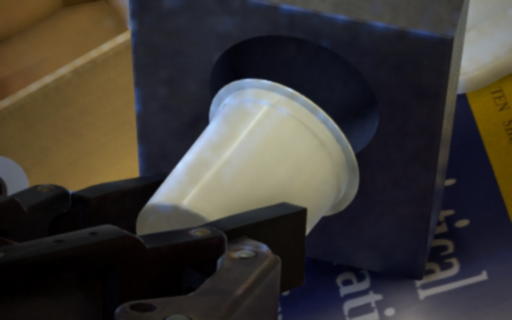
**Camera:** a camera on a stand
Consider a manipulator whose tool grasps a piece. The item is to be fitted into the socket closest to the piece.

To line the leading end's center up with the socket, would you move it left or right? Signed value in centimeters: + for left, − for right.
0.18
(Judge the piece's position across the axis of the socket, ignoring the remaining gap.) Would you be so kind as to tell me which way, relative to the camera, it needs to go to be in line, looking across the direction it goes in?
Toward the camera
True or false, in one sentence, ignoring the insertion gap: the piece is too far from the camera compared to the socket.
True, it is too far from the camera.
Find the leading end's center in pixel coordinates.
[283, 148]
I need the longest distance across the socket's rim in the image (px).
175 px
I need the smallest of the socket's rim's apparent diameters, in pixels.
121 px
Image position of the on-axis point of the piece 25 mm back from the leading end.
[237, 206]
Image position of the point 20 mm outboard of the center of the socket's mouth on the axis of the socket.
[275, 151]
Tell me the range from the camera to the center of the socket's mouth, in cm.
48.3 cm
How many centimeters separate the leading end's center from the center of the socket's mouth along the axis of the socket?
1.49 cm
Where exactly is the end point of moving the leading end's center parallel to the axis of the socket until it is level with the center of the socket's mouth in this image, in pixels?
[296, 111]
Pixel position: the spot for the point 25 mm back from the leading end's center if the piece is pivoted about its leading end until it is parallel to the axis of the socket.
[260, 214]
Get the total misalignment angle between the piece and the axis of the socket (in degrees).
15.7°
